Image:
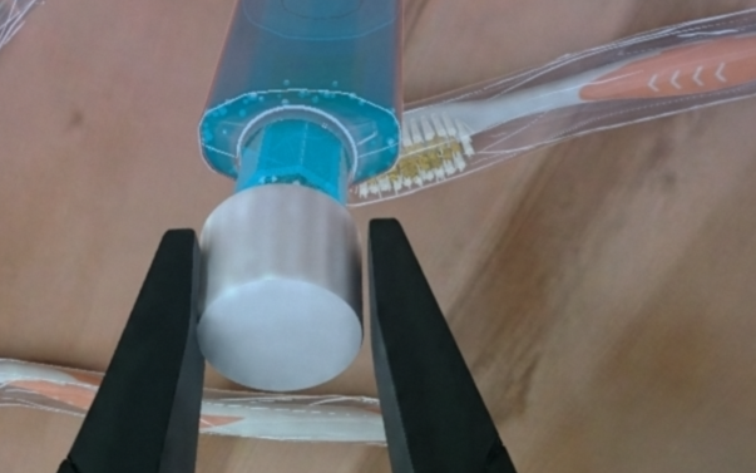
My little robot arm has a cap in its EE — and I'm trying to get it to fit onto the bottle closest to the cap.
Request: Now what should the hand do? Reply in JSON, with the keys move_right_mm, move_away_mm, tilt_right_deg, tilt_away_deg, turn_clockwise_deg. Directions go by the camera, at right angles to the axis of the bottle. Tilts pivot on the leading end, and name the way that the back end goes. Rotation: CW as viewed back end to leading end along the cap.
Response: {"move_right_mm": 0.4, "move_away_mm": 4.6, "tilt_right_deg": -5, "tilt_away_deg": -6, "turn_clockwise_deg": 0}
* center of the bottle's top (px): (288, 212)
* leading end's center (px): (281, 244)
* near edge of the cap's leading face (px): (291, 182)
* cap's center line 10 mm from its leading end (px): (280, 294)
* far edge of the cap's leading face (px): (271, 300)
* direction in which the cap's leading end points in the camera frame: [0.00, -0.67, 0.74]
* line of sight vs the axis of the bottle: 35°
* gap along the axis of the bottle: 15 mm
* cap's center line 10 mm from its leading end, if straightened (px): (274, 288)
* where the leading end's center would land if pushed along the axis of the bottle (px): (289, 188)
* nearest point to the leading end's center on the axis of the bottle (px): (280, 270)
